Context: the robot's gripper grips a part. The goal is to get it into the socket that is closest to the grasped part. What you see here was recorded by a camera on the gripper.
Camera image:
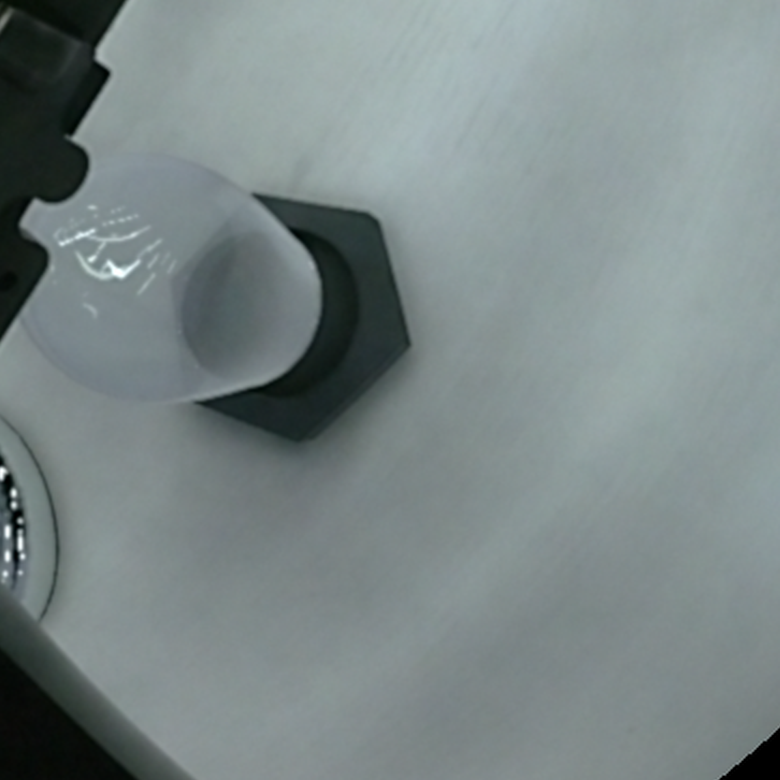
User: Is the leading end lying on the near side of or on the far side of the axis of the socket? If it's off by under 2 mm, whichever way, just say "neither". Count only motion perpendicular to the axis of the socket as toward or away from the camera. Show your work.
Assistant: Leading end at (245, 305), socket at (274, 311)
Gap along the axis ≈ 6.8 mm
Pushed straight in, it lands at (253, 307)
Its miss has a component of 21.3 px to the far side
Scale that way ≈ 2.33 px/mm
Offset = 21.3 / 2.33 = 9.1 mm
Answer: Far side
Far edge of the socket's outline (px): (202, 293)
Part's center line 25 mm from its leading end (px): (209, 295)
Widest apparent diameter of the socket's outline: 175 px
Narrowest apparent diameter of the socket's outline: 156 px
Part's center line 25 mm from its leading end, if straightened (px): (211, 296)
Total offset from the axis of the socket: 9.1 mm
